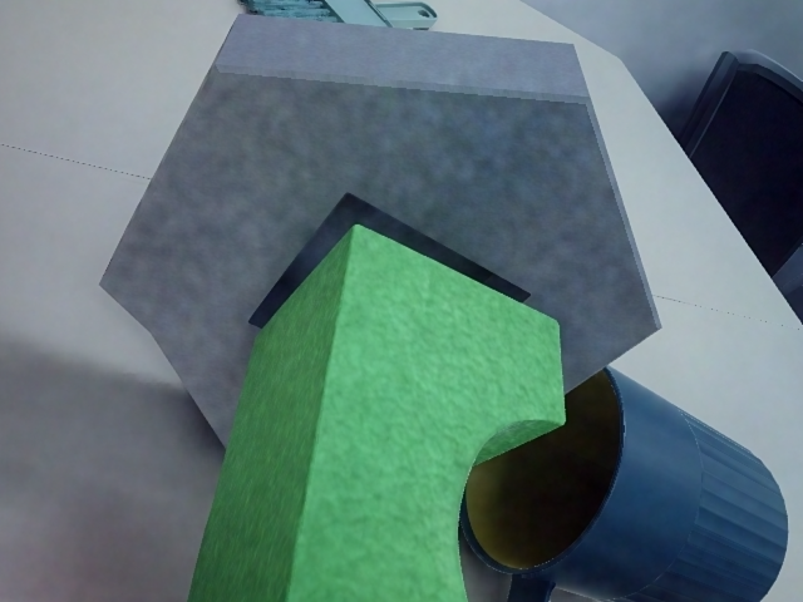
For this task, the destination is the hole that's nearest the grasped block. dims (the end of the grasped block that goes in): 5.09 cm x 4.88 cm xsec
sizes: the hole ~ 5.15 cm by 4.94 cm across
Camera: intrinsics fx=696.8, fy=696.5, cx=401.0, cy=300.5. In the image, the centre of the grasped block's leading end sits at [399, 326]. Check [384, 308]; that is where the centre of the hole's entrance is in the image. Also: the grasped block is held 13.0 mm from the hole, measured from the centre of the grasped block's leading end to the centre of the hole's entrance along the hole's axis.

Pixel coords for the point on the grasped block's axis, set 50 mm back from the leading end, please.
[372, 554]

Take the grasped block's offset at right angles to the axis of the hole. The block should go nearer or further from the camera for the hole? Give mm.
Further, 7.9 mm.

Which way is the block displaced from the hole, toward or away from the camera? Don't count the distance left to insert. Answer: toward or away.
toward

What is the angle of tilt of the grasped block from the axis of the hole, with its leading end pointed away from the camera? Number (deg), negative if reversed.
-9

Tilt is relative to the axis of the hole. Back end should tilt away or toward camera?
toward

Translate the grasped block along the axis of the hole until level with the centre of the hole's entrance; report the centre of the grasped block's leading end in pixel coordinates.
[401, 285]

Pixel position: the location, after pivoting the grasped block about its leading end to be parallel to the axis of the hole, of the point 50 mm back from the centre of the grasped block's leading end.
[390, 539]

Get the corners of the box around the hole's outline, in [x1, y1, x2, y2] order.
[244, 191, 532, 395]

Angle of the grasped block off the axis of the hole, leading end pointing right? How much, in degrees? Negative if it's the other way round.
3

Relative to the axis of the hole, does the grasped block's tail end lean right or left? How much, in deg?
Left, 3°

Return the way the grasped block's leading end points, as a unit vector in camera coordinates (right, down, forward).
[0.10, -0.80, 0.59]

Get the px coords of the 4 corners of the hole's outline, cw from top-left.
[347, 191], [532, 294], [412, 395], [244, 321]

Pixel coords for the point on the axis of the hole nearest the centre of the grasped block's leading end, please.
[381, 348]

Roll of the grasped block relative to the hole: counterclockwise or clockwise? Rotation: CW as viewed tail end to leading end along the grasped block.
Counterclockwise

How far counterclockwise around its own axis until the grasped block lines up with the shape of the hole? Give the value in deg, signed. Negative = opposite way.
-2

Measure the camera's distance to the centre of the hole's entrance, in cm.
17.0 cm
